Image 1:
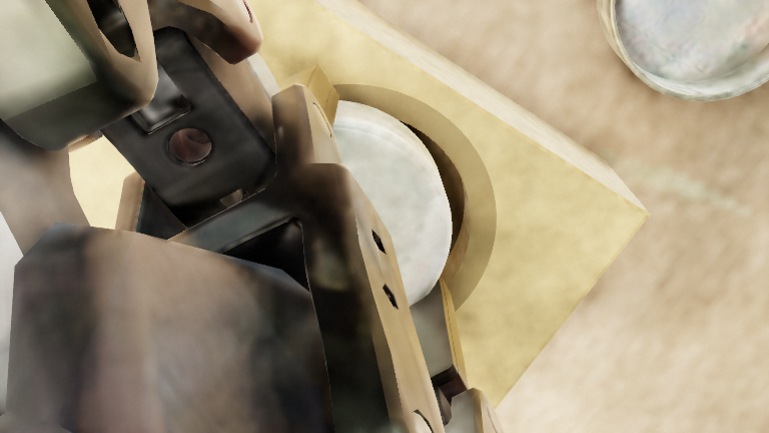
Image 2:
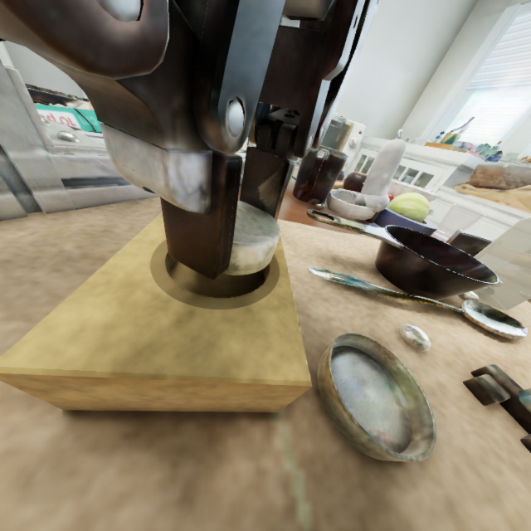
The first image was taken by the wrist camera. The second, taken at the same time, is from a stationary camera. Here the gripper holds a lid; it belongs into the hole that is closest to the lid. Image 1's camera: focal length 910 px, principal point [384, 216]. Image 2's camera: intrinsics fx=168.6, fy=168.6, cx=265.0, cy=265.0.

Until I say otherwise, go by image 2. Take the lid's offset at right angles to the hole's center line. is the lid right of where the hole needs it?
yes

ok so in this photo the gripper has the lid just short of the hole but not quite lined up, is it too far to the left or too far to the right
too far to the right

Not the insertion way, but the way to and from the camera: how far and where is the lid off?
6 mm too far from the camera

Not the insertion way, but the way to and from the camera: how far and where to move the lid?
6 mm closer to the camera

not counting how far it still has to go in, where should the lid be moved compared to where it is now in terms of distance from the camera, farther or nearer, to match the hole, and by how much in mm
nearer, 6 mm
